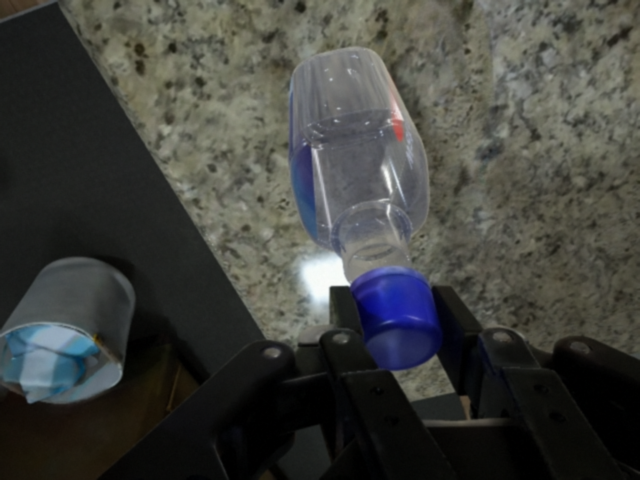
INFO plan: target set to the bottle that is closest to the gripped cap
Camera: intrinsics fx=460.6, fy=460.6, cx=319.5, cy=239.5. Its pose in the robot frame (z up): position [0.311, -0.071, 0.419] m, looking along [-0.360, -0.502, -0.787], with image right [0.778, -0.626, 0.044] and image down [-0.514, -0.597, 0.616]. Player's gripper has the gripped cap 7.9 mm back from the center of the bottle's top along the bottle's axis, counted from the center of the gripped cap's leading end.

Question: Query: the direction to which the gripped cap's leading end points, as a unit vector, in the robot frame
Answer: [0.05, 0.05, -1.00]
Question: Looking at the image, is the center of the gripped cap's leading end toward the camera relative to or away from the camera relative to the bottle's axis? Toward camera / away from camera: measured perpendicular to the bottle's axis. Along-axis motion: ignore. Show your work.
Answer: Leading end at (387, 294), bottle at (377, 267)
Gap along the axis ≈ 7.9 mm
Pushed straight on, it lands at (384, 280)
Its miss has a component of 13.5 px away from the camera
Scale that way ≈ 1.96 px/mm
Offset = 13.5 / 1.96 = 6.9 mm
Answer: Away
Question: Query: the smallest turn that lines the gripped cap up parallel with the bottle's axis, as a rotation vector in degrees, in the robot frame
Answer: [-3, 3, 0]
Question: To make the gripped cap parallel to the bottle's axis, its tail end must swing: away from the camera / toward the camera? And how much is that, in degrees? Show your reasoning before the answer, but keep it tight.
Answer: Leading end at (387, 294)
20 mm back along its center line: (396, 340)
If it were straight, that would be at (397, 338)
The difference has a component of 2.8 px away from the camera
At about 1.95 px/mm, that's 2.8 / 1.95 = 1.4 mm
Its tail end leans asin(1.4 / 20) = 4° that way, so its leading end points toward the camera
Answer: Toward, 4°
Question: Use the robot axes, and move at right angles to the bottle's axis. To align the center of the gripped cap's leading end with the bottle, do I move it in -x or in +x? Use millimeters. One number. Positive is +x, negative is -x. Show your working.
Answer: Move right ≈ -1.5 mm, along [0.91, -0.42, 0.00]
Move away from the camera ≈ -6.9 mm, along [-0.42, -0.91, 0.00]
x: -1.5 × 0.91 + -6.9 × -0.42 = 1.5 mm
Answer: 1.5
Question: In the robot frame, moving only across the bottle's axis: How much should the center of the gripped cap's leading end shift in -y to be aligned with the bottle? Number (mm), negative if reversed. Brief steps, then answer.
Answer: Move right ≈ -1.5 mm, along [0.91, -0.42, 0.00]
Move away from the camera ≈ -6.9 mm, along [-0.42, -0.91, 0.00]
y: -1.5 × -0.42 + -6.9 × -0.91 = 6.9 mm
Answer: -6.9
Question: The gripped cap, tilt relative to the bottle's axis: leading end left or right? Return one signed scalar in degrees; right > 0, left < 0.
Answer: 1
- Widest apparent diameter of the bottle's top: 69 px
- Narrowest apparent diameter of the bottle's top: 50 px
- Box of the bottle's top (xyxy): [343, 240, 411, 292]
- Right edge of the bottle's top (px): (411, 260)
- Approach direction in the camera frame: [-0.04, -0.62, 0.79]
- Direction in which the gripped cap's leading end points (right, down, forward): [-0.04, -0.67, 0.74]
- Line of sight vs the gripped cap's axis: 50°
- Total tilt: 4°
